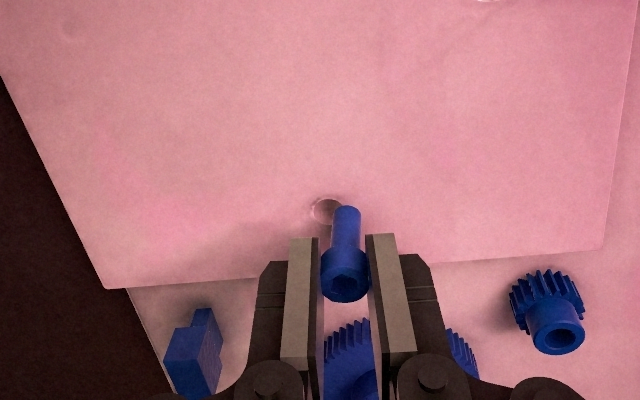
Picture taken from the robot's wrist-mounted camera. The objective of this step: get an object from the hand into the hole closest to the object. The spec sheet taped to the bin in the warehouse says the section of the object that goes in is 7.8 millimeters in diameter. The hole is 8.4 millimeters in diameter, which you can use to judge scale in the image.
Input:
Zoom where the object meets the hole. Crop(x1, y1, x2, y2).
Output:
crop(280, 170, 420, 310)
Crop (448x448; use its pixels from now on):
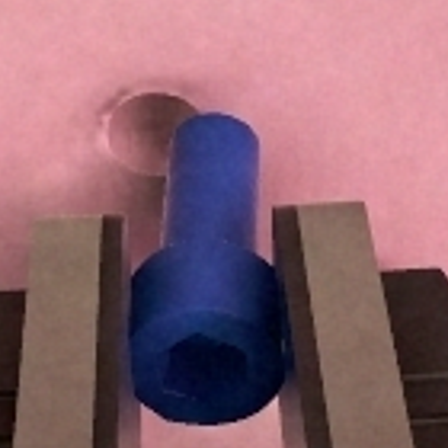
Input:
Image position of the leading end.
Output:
(214, 145)
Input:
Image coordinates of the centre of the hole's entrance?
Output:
(156, 135)
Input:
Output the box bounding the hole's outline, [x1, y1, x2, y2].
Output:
[109, 95, 204, 175]
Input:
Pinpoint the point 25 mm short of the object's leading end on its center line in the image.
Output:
(204, 354)
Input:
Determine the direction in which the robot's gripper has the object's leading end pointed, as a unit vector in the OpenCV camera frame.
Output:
[0.07, -0.60, 0.80]
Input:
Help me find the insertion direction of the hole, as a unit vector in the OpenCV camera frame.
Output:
[0.06, -0.55, 0.83]
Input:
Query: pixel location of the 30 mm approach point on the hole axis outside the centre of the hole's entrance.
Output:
(136, 371)
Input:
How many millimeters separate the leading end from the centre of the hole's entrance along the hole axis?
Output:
1.4 mm
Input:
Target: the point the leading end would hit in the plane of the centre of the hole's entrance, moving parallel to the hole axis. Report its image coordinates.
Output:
(215, 136)
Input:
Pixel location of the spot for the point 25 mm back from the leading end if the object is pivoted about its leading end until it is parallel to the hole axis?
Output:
(207, 339)
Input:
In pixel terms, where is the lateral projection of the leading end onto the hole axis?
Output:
(155, 145)
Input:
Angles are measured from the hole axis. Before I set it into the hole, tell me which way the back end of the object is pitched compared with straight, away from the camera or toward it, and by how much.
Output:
Away from the camera by 3°
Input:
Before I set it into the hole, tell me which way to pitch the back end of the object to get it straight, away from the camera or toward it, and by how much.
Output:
Toward the camera by 3°
